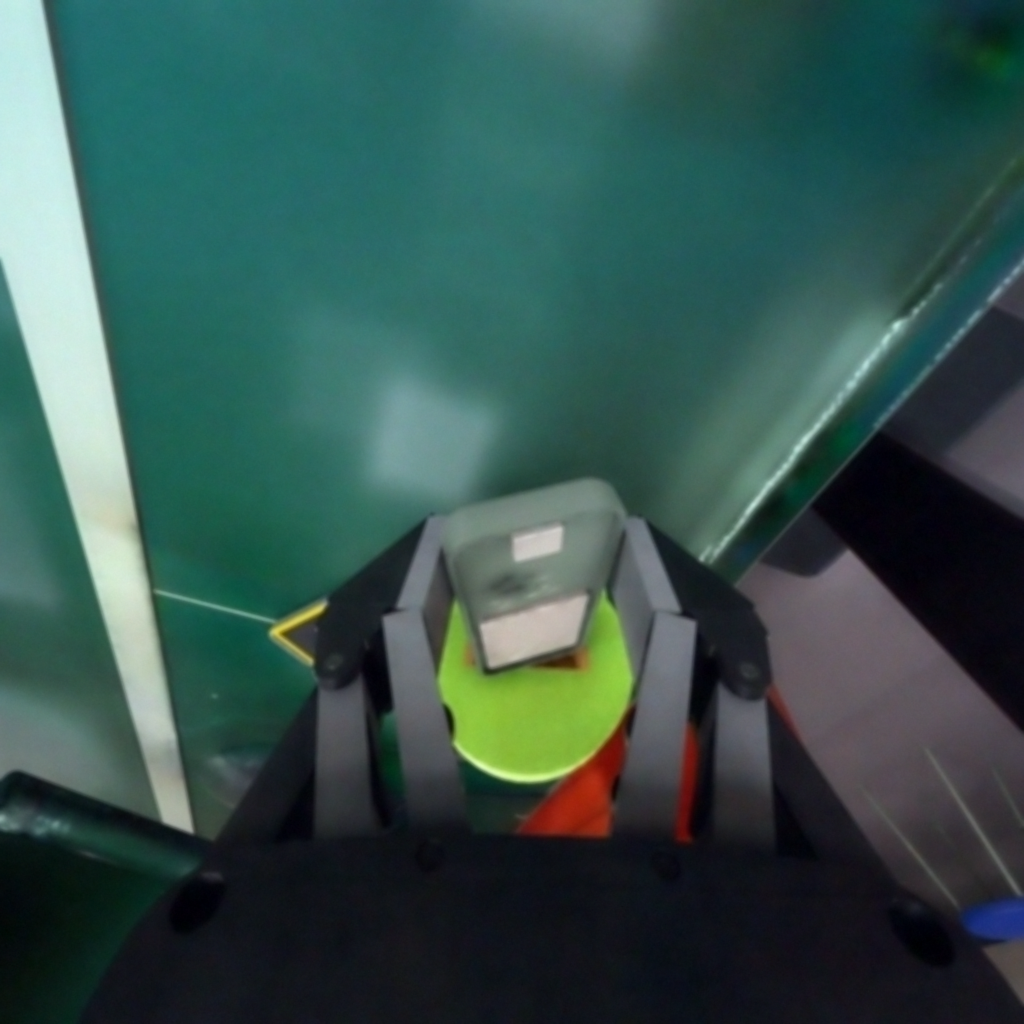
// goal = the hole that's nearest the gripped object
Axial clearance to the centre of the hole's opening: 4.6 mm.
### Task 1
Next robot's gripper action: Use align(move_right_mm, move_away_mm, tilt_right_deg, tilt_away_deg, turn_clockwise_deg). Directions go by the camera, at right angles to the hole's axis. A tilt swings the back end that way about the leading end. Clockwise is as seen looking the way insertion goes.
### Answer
align(-1.1, 1.6, 0, 0, 18)
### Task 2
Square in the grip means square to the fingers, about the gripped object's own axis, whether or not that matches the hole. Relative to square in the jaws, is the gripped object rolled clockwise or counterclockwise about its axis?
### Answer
counterclockwise
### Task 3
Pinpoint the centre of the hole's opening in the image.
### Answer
(527, 652)
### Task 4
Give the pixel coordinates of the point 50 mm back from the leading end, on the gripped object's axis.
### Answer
(530, 608)
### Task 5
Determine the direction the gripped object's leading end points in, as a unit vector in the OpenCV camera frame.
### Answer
[0.02, 0.60, 0.80]
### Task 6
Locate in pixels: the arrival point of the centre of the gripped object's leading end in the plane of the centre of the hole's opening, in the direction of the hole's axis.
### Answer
(529, 656)
